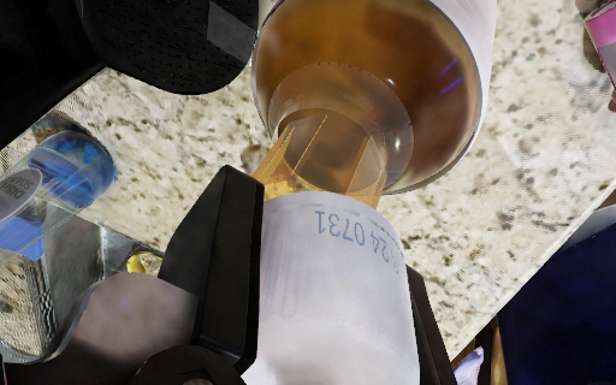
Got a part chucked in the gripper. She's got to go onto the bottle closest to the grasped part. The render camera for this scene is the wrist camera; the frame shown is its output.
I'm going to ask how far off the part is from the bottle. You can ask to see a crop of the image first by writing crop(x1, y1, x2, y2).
crop(190, 55, 520, 385)
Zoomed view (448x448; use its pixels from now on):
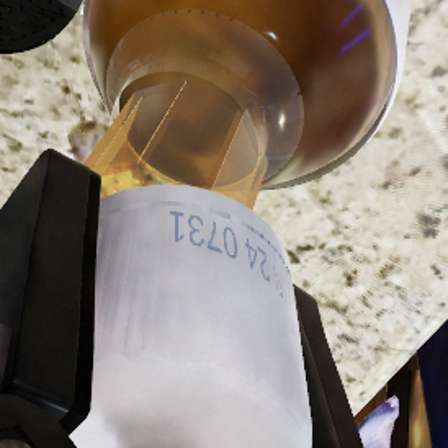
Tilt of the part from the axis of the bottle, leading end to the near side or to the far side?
far side
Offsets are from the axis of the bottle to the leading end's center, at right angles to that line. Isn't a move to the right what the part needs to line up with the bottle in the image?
No
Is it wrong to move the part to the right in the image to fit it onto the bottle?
Yes
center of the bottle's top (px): [146, 236]
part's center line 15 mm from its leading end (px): [162, 375]
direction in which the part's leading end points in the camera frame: [0.07, -0.60, 0.80]
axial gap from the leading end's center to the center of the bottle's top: 6 mm
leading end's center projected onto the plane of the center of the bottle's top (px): [184, 246]
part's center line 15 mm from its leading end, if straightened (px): [129, 371]
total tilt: 14°
